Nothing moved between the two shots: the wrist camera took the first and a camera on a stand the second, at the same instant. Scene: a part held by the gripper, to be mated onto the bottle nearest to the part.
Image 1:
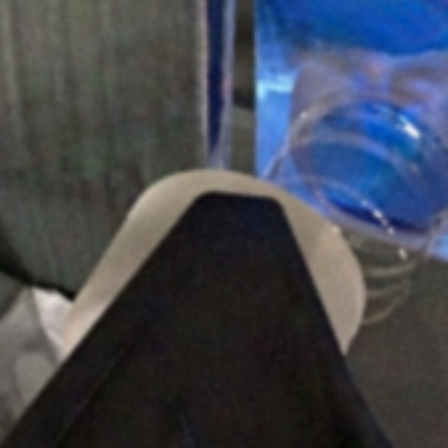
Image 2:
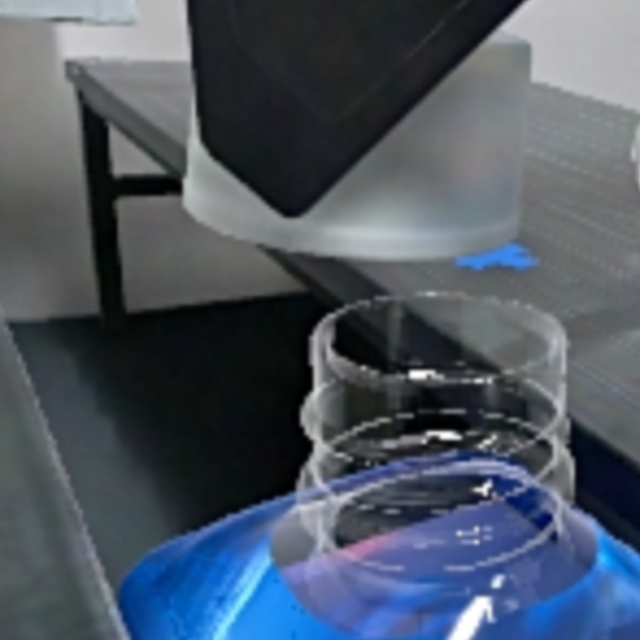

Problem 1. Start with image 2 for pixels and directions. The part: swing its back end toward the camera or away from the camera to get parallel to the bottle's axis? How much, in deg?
0 degrees
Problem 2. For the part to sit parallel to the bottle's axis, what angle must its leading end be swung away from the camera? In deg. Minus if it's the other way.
0
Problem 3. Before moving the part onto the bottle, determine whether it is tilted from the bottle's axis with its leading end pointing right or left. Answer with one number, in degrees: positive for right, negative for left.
-5
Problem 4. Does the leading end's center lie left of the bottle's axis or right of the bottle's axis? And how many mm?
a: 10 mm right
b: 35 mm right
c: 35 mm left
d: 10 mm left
d
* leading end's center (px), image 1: (243, 270)
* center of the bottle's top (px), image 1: (321, 258)
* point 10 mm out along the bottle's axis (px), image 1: (300, 295)
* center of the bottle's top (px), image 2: (442, 330)
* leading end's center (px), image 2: (360, 215)
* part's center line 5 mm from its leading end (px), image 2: (363, 177)
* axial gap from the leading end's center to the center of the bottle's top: 15 mm
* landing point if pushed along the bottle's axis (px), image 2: (361, 324)
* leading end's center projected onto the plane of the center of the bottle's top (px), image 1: (280, 215)
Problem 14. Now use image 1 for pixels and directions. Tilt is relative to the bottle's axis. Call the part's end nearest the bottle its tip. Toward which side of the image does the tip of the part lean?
Left
